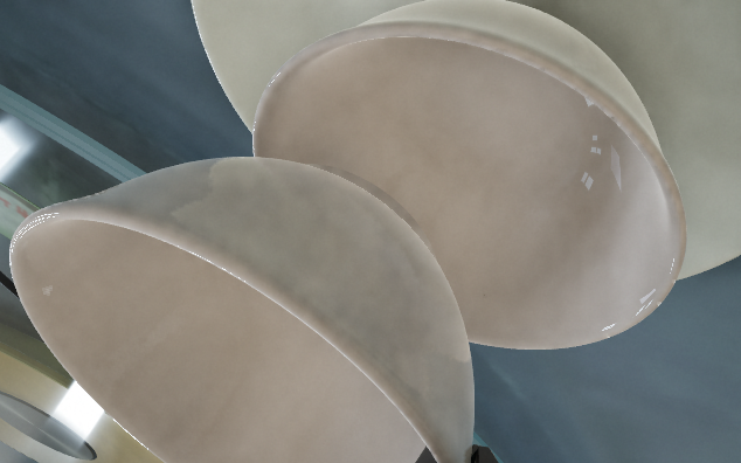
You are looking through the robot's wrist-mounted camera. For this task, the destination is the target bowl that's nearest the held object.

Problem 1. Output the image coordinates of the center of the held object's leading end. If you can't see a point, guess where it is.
(348, 243)
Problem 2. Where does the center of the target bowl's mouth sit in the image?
(449, 217)
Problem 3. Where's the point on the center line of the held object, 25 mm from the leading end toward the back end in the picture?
(296, 314)
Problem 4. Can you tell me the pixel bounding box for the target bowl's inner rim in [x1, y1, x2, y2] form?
[262, 38, 674, 343]
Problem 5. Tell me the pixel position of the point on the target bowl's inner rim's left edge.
(262, 125)
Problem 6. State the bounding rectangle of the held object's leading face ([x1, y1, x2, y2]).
[264, 163, 439, 314]
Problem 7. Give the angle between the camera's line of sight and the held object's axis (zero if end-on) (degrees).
55
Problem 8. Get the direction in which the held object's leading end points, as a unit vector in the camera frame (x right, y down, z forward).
[0.47, -0.65, 0.60]
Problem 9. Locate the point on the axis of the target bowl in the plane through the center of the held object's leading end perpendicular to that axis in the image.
(430, 259)
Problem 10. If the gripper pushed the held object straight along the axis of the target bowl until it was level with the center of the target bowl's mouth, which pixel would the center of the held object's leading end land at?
(369, 203)
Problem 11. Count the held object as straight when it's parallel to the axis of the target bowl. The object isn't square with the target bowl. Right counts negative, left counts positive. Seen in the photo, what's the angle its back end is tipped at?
6°
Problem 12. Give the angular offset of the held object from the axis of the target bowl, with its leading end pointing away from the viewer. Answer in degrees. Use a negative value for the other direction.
2
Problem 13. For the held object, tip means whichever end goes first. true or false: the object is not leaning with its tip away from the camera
false
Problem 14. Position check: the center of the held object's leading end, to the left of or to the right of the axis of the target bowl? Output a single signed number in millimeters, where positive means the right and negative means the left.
-20.1
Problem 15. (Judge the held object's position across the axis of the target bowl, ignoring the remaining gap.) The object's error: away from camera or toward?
Away from the camera.
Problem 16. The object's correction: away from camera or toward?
Toward the camera.
